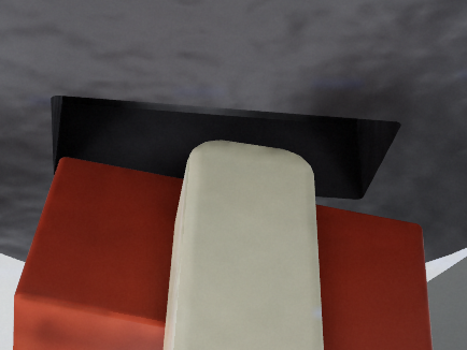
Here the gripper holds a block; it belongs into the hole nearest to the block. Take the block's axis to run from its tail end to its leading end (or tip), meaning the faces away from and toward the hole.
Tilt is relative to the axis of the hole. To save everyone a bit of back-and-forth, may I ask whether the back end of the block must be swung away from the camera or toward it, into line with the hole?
Away
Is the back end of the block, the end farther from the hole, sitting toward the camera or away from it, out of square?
Toward the camera
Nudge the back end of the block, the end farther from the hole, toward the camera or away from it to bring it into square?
Away from it
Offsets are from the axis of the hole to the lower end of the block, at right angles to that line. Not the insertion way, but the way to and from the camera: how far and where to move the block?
1.6 mm farther from the camera
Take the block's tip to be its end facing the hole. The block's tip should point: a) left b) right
a
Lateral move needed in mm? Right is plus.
-1.7 mm
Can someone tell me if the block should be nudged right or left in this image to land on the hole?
It should be nudged left.
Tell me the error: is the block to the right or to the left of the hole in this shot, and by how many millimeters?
To the right, 1.7 millimeters
